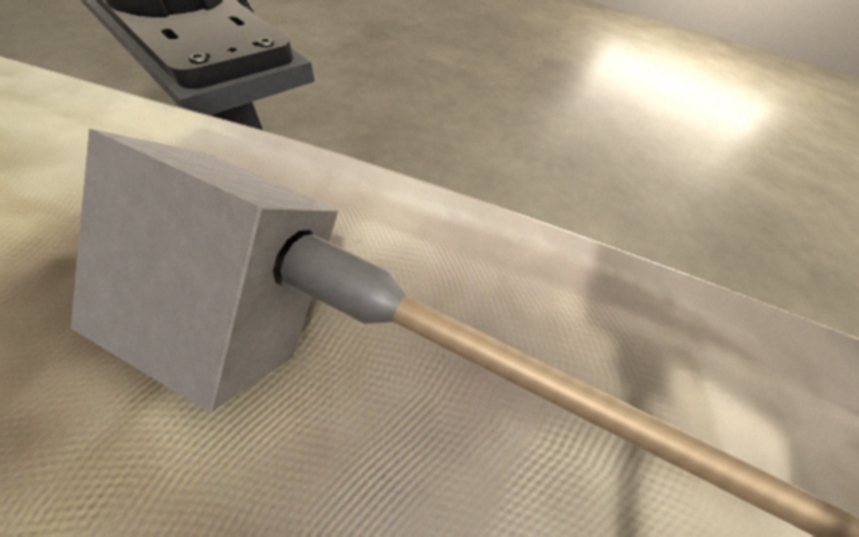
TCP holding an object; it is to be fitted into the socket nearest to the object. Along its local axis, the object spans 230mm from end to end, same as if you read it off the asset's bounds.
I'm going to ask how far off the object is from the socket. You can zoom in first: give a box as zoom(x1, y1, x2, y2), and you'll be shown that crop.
zoom(230, 110, 530, 410)
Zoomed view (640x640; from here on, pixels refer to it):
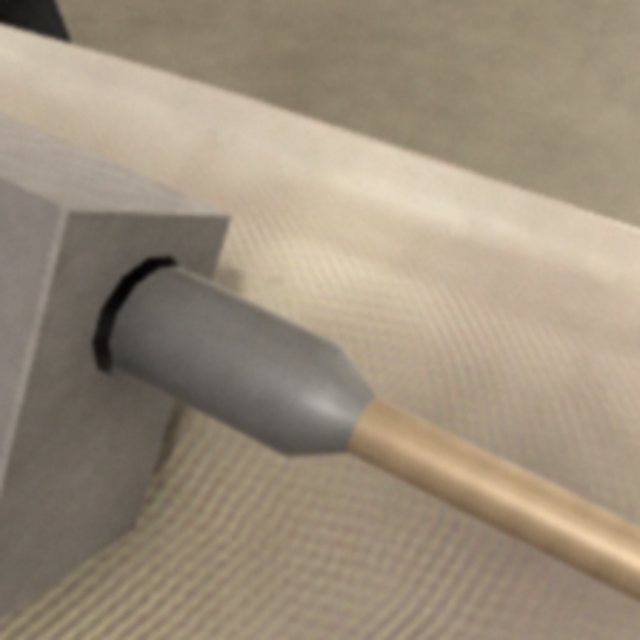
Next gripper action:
It's lined up and straight, so slide it straight in.
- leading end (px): [153, 320]
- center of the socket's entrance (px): [143, 317]
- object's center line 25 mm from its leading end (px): [339, 413]
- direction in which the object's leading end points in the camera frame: [-0.89, -0.42, 0.16]
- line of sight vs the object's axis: 59.7°
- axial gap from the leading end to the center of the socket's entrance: 1.3 mm
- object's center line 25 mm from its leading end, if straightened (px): [340, 410]
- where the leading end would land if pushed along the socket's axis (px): [144, 315]
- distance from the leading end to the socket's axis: 0.2 mm
